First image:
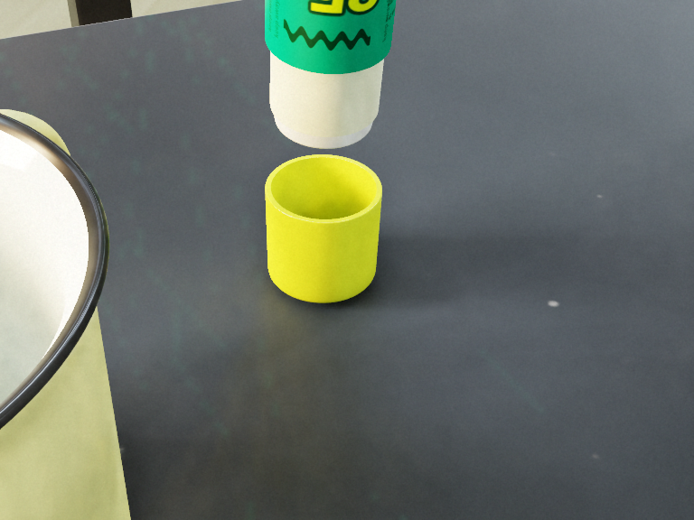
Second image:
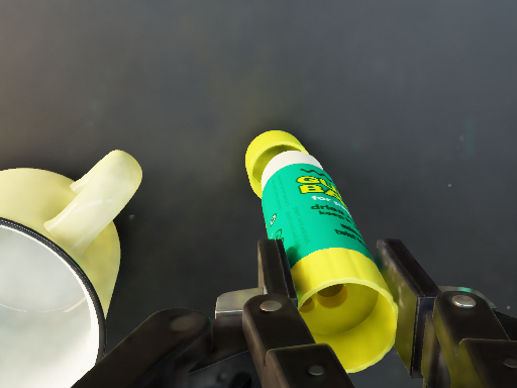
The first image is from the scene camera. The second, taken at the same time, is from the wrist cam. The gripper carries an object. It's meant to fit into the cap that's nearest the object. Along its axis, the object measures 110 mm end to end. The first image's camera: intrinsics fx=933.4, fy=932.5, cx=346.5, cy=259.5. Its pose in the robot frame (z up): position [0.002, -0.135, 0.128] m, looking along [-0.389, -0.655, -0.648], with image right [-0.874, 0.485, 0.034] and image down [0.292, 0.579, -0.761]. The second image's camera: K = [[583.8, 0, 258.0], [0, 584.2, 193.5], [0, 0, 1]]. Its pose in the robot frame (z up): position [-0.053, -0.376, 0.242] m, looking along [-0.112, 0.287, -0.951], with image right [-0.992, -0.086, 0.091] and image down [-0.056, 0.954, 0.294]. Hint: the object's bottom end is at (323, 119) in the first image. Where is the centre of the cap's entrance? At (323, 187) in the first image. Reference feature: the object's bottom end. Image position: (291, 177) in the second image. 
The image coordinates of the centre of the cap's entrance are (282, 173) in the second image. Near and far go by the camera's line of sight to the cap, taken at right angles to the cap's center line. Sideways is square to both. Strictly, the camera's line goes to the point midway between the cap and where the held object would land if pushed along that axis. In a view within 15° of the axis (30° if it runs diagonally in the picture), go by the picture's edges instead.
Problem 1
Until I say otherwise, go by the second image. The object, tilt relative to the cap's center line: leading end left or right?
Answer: right
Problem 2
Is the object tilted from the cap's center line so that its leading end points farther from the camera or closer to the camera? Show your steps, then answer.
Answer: If it were straight, the object would be seen about 18° from end-on
It's seen about 22° from end-on
Its rear end leans 22 - 18 = 4° farther from the camera, so its leading end points closer to the camera
Final answer: closer
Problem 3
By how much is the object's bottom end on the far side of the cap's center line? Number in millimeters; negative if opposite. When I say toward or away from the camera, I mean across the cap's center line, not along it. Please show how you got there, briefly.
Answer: The second image: leading end at (291, 177), cap at (282, 173)
The first image: leading end at (323, 119), cap at (323, 187)
Let g be the gap along the axis, d the offset away from the second image's camera, and s the offset to the right in the second image
s ≈ 3.1 mm
In the second image it looks 3.2 mm out along the axis: 0.29 g + 0.96 d - 0.02 s = 3.2
In the first image it looks 17.0 mm out along the axis: 0.81 g - 0.29 d + 0.51 s = 17.0
Solving: g = 18.3 mm, d = -2.1 mm
Final answer: -2.1
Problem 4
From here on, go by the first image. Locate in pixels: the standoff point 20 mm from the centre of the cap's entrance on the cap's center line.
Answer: (325, 121)
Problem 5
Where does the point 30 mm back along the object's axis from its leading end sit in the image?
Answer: (329, 13)
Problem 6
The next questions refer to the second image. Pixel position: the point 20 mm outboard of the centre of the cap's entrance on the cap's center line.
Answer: (288, 186)
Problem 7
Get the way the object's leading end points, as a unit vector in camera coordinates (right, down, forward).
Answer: [-0.07, -0.38, 0.92]
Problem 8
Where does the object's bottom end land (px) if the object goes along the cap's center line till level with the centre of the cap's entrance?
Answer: (285, 166)
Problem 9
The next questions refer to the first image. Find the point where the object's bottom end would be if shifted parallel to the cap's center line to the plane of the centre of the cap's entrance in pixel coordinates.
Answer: (322, 178)
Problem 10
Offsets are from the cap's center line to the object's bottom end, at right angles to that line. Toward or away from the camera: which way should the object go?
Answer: Toward the camera
